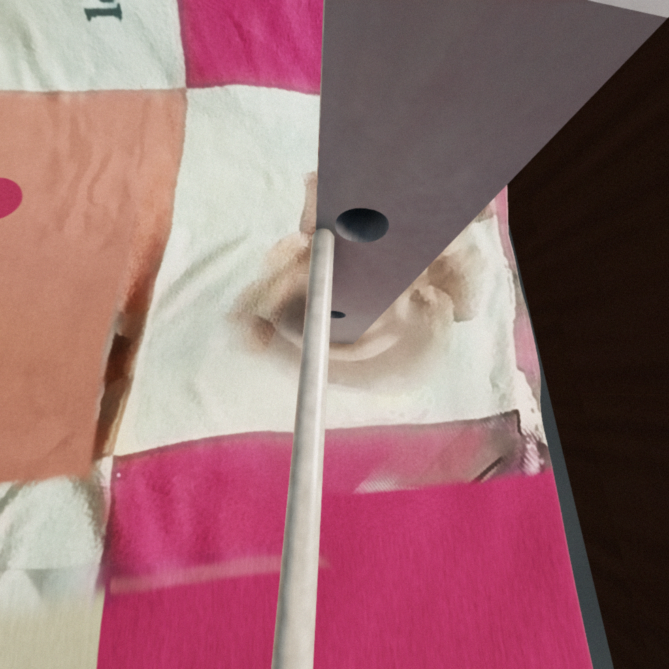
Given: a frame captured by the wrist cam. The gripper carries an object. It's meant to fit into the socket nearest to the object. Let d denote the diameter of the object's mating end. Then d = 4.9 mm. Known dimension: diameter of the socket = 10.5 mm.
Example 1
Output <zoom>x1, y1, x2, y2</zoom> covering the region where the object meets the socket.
<zoom>170, 140, 410, 380</zoom>
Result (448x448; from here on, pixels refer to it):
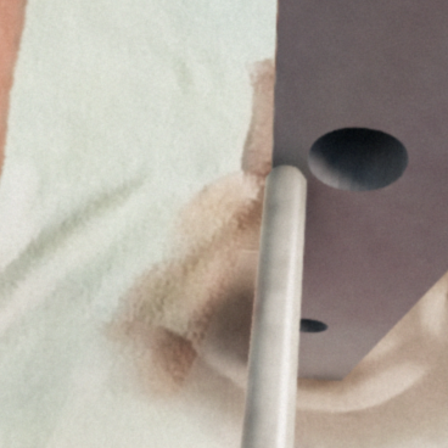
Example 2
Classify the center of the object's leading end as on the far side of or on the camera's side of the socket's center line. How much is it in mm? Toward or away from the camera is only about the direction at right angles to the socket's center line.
3.0 mm to the far side
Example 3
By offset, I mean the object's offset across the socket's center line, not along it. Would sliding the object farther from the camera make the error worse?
Yes
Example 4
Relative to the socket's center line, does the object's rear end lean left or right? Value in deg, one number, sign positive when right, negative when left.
2
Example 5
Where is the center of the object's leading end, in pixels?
(286, 174)
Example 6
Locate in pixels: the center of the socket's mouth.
(357, 162)
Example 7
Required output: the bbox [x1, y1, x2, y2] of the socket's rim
[307, 127, 408, 191]
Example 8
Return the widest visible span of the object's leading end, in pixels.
41
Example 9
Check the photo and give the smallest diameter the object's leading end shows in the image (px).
24
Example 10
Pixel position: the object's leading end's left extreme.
(265, 173)
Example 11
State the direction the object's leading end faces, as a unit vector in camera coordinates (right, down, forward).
[0.06, -0.98, 0.21]
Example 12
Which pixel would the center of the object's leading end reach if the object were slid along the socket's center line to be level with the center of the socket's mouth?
(286, 173)
